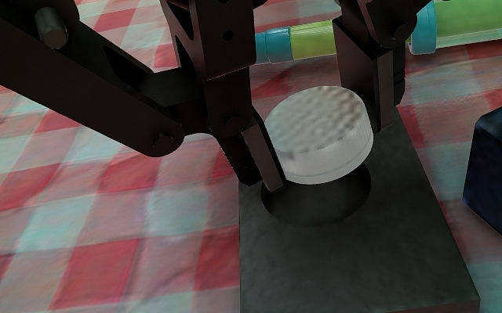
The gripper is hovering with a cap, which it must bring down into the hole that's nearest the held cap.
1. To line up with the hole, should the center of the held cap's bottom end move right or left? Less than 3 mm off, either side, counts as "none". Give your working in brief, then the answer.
Bottom at (321, 146), hole at (314, 184)
Gap along the axis ≈ 14.7 mm
Pushed straight in, it lands at (326, 176)
Its miss has a component of 13.3 px right
Scale that way ≈ 2.77 px/mm
Offset = 13.3 / 2.77 = 4.8 mm
Answer: Left
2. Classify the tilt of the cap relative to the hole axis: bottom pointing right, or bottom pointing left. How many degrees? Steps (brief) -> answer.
Bottom at (321, 146)
10 mm back along its center line: (313, 125)
If it were straight, that would be at (317, 123)
The difference has a component of 3.8 px left
At about 3.02 px/mm, that's 3.8 / 3.02 = 1.3 mm
Its top leans asin(1.3 / 10) = 7° that way, so its bottom points right
Answer: Right, 7°
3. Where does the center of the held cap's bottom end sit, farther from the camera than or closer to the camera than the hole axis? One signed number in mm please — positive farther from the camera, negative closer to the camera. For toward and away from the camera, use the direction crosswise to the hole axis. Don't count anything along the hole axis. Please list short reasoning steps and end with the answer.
Bottom at (321, 146), hole at (314, 184)
Gap along the axis ≈ 14.7 mm
Pushed straight in, it lands at (326, 176)
Its miss has a component of 5.5 px farther from the camera
Scale that way ≈ 1.91 px/mm
Offset = 5.5 / 1.91 = 2.9 mm
Answer: 2.9
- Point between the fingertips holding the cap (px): (314, 130)
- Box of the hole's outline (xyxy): [260, 147, 371, 226]
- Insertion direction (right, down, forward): [0.22, 0.74, 0.64]
